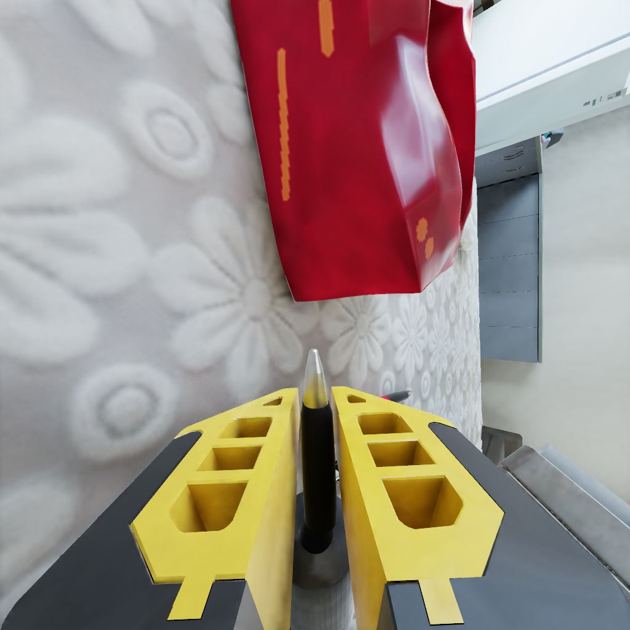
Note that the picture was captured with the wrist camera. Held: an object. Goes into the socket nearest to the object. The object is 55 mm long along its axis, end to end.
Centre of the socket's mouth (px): (315, 532)
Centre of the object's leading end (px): (320, 517)
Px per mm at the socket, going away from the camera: 3.5
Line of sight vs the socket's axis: 24 degrees
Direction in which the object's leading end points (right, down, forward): [0.04, 0.98, 0.19]
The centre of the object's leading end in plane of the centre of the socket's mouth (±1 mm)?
No
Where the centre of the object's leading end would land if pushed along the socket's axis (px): (321, 532)
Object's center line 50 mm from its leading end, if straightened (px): (314, 398)
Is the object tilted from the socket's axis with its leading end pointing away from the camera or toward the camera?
Toward
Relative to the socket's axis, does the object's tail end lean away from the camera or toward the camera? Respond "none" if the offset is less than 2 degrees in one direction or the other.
Away
